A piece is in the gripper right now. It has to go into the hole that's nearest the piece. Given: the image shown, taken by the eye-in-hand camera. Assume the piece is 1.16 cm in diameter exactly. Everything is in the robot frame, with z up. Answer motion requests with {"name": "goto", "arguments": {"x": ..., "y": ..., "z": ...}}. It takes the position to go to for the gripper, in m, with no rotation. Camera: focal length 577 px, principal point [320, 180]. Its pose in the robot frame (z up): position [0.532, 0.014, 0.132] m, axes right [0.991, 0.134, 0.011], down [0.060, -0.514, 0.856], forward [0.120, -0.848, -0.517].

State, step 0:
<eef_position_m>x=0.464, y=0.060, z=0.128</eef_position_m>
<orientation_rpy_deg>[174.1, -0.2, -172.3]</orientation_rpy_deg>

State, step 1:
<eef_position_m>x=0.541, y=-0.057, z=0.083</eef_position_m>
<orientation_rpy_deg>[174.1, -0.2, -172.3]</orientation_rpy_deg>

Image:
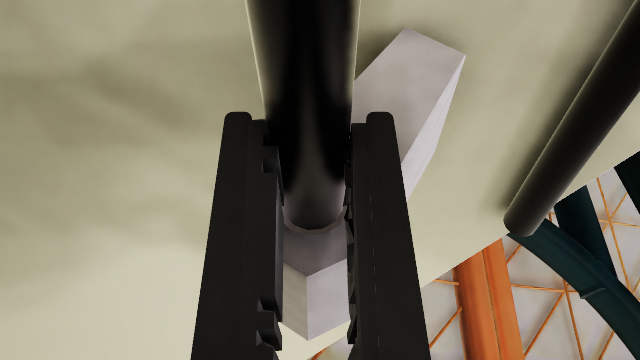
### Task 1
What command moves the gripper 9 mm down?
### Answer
{"name": "goto", "arguments": {"x": 0.541, "y": -0.057, "z": 0.074}}

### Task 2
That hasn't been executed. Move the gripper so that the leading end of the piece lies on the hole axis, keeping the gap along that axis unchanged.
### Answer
{"name": "goto", "arguments": {"x": 0.541, "y": -0.057, "z": 0.083}}

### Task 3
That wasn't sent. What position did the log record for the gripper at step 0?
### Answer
x=0.464, y=0.060, z=0.128
